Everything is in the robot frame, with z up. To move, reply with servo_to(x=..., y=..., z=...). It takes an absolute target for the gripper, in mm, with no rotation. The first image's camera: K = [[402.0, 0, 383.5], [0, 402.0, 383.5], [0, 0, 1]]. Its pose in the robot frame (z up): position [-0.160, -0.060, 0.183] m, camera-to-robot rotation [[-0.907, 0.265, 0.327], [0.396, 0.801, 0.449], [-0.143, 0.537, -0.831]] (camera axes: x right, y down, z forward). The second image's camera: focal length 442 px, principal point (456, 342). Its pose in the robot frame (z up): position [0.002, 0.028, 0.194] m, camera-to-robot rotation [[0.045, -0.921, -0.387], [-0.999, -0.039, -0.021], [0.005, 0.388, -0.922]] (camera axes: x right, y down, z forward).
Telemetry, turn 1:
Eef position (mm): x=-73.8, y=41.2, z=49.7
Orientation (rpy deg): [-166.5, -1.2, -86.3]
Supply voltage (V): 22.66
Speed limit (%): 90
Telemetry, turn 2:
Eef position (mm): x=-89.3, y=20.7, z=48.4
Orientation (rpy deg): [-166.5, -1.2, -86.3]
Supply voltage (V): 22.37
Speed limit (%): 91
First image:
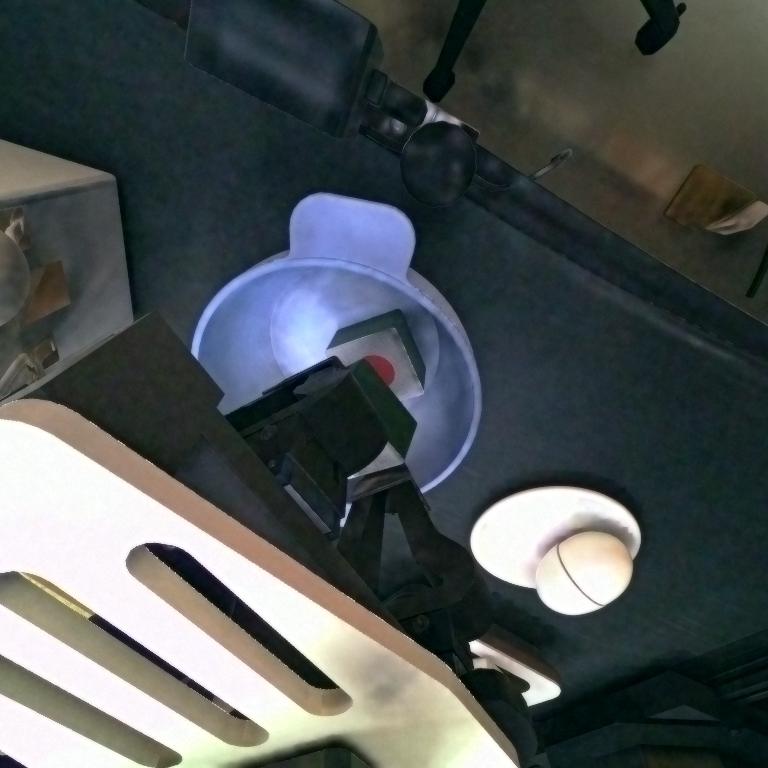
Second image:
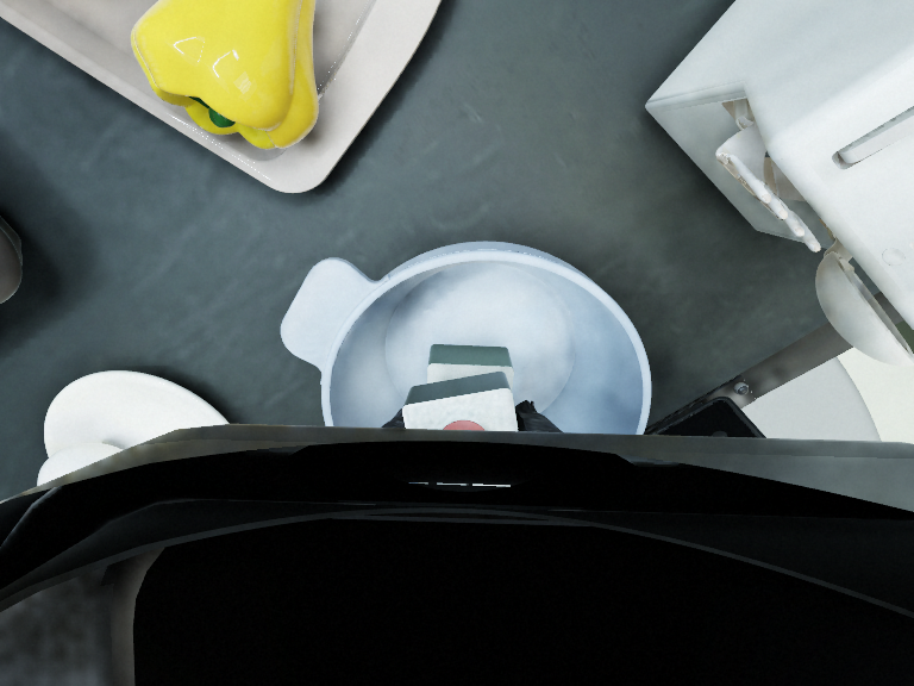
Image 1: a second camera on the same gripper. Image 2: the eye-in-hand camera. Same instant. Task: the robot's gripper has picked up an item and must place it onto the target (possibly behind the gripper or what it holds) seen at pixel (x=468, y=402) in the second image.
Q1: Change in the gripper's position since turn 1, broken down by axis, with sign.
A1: x=-15.5, y=-20.5, z=-1.3
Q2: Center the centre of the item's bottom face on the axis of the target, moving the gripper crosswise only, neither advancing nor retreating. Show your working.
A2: Now at x=-89.3, y=20.7, z=48.4
Move by x=-3.6, y=-2.4, z=0.0
x: -89.3 - 3.6 = -92.9
y: 20.7 - 2.4 = 18.3
z: 48.4 + 0.0 = 48.4
Final answer: servo_to(x=-92.9, y=18.3, z=48.4)
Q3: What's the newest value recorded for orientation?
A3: [-166.5, -1.2, -86.3]
